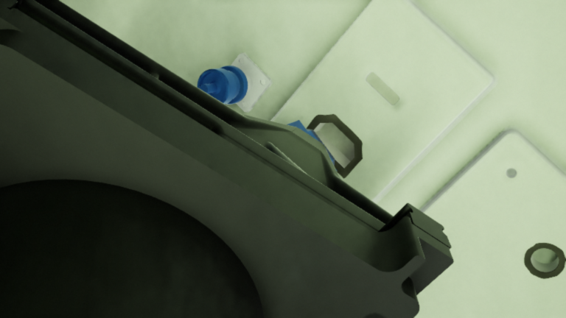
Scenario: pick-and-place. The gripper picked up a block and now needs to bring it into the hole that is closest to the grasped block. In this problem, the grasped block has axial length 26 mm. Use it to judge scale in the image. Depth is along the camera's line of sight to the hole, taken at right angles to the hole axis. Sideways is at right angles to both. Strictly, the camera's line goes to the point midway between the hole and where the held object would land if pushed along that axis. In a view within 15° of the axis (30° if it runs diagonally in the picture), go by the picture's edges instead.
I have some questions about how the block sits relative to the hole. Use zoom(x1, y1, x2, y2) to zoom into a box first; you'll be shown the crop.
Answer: zoom(270, 90, 380, 200)
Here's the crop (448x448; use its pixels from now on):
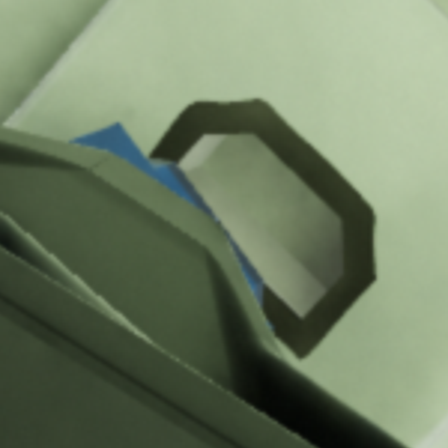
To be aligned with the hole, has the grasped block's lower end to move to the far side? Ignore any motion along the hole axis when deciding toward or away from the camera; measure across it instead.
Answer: No
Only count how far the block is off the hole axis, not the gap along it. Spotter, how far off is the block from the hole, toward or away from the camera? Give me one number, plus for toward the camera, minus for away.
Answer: -2 mm
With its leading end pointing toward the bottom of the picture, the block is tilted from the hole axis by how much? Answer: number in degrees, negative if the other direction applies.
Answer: 0
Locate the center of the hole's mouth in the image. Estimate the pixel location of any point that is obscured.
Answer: (262, 214)
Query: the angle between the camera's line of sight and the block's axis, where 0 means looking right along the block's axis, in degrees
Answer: 23 degrees
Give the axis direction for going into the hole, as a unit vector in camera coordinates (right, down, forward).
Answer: [0.39, -0.18, 0.90]
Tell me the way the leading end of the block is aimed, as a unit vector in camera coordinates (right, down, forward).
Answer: [0.39, -0.18, 0.90]
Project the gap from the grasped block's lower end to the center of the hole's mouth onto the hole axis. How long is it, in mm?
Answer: 16 mm
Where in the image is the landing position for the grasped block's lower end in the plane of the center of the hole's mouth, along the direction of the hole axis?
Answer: (243, 218)
